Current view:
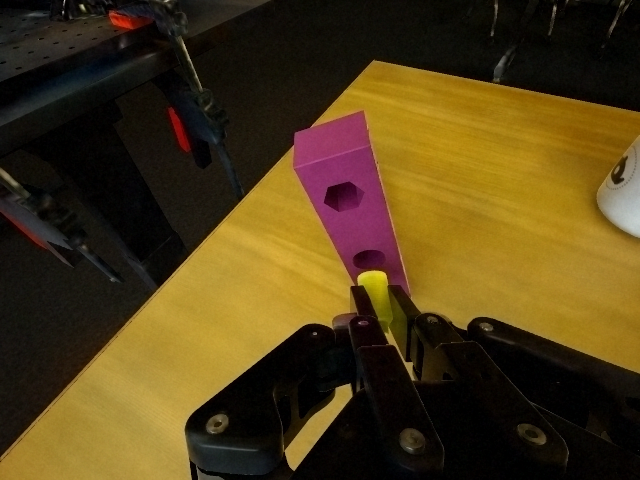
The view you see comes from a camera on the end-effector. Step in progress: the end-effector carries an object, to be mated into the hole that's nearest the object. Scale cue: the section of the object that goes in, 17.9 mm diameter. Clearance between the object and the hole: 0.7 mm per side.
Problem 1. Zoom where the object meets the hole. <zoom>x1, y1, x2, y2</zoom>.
<zoom>290, 220, 410, 340</zoom>
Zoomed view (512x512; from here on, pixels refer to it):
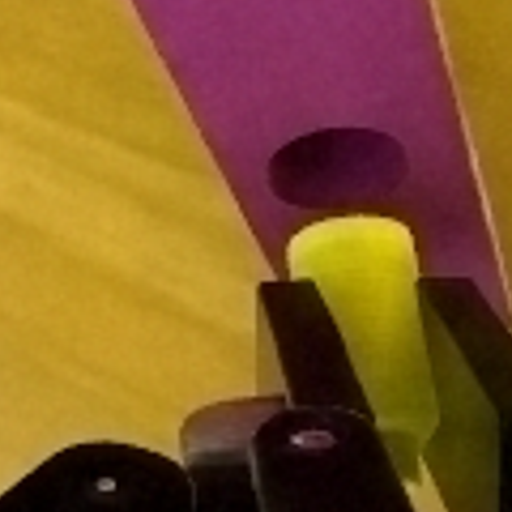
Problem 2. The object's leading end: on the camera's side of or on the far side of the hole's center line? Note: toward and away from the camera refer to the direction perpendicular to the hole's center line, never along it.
Far side
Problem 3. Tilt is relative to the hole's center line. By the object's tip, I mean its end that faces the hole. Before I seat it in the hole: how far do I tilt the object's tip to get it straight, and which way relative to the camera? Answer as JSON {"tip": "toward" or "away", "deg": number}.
{"tip": "away", "deg": 6}
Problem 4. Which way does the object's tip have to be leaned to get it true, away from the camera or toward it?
Away
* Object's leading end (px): (349, 243)
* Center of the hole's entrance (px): (337, 170)
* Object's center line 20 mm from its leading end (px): (369, 392)
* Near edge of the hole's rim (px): (331, 128)
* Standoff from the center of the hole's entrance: 10.4 mm
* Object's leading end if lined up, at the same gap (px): (346, 237)
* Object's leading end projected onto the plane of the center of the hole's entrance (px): (339, 176)
